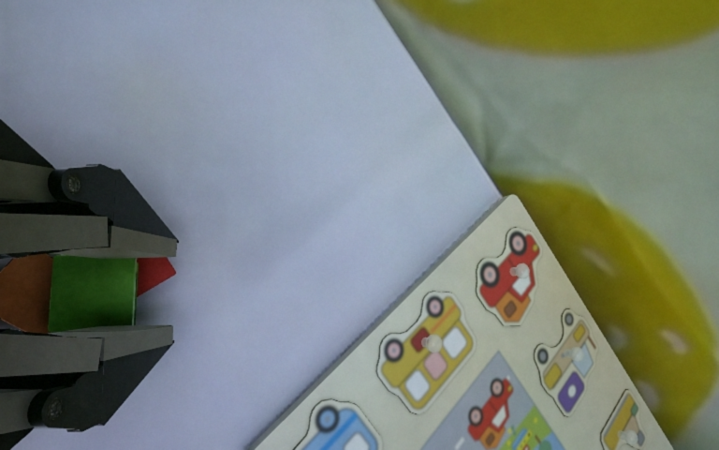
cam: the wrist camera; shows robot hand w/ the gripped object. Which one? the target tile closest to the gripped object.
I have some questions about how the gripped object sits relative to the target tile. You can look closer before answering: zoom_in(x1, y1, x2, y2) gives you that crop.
zoom_in(20, 220, 180, 380)
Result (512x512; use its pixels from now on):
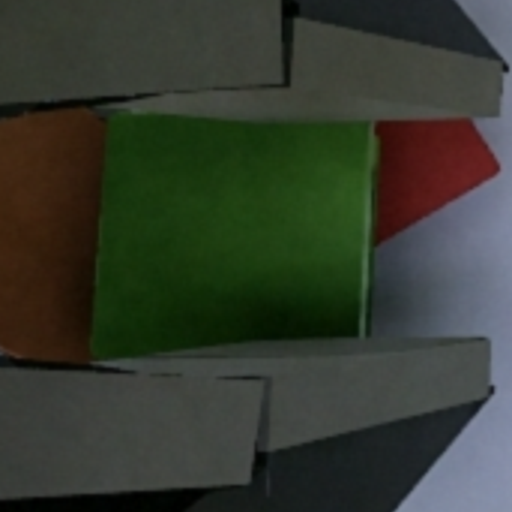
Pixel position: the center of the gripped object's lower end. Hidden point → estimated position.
(242, 231)
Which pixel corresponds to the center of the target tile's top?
(253, 242)
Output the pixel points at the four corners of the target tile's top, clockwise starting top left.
(130, 130), (381, 132), (370, 349), (112, 362)
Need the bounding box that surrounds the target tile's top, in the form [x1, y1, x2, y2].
[112, 130, 381, 362]
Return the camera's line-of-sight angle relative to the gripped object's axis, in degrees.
15.5
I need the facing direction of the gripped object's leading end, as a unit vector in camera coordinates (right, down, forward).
[-0.25, 0.14, 0.96]
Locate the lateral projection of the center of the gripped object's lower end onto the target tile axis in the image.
(250, 241)
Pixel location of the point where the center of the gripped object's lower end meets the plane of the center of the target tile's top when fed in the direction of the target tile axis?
(245, 233)
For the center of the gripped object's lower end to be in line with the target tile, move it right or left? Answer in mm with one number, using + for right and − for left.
0.8
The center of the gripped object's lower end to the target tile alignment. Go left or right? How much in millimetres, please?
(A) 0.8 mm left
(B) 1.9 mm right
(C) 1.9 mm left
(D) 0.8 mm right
D
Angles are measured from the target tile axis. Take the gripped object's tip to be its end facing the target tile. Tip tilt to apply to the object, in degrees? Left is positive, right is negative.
+13.7°
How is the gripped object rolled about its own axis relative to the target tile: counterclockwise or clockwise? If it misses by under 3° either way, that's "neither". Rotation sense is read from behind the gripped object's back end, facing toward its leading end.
neither
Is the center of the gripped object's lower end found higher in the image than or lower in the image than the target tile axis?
higher
